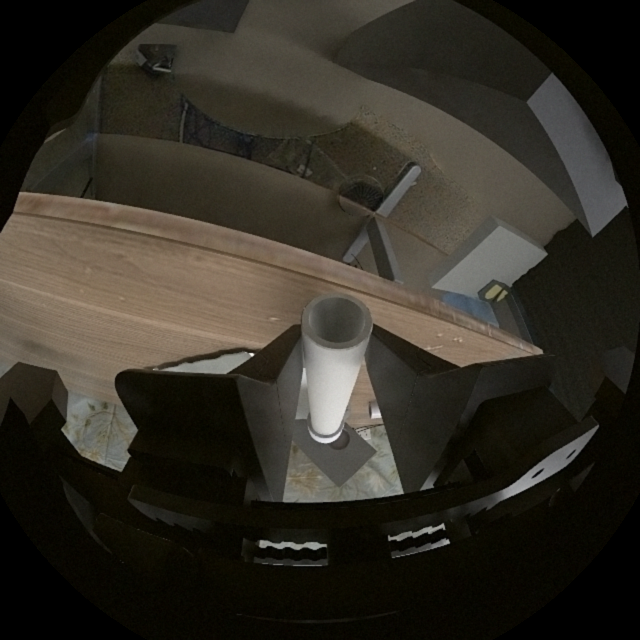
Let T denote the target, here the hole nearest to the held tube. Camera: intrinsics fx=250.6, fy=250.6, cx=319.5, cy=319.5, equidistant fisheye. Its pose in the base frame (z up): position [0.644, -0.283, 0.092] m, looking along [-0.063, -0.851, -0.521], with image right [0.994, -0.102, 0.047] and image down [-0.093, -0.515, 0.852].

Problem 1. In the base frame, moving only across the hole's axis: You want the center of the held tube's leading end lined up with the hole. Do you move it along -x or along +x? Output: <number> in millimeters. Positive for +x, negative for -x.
8.6
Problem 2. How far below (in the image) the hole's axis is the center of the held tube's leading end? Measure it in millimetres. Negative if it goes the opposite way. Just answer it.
-3.8
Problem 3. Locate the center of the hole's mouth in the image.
(338, 438)
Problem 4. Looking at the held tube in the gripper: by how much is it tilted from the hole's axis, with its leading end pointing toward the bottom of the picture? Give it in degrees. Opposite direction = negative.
5
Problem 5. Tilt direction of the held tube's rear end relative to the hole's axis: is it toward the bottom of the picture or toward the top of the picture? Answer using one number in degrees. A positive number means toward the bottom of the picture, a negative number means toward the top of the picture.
-5
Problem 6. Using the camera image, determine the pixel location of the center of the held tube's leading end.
(325, 427)
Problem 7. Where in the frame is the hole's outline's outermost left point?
(326, 438)
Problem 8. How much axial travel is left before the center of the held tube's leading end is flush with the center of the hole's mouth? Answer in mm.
Unclear from nearly end-on: roughly 90 to 129 mm. A side view would settle it.
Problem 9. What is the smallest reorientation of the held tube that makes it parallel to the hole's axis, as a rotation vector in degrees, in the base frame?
[5, 0, 6]
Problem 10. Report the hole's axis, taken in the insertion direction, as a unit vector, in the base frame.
[0.00, -1.00, 0.00]
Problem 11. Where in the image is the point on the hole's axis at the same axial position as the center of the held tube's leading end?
(334, 430)
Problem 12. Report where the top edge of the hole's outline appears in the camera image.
(338, 427)
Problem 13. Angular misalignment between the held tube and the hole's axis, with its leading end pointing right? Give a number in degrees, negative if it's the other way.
-6
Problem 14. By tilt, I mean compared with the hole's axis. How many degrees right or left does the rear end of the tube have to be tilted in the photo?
6° left.
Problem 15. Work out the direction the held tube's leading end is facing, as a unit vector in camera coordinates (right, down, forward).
[0.00, 0.59, 0.80]
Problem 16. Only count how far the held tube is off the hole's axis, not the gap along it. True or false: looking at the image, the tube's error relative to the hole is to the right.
False
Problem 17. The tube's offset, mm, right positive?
-8.8 mm
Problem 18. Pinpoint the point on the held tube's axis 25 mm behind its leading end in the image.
(325, 421)
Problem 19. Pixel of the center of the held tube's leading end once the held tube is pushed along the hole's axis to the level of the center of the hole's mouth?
(332, 436)
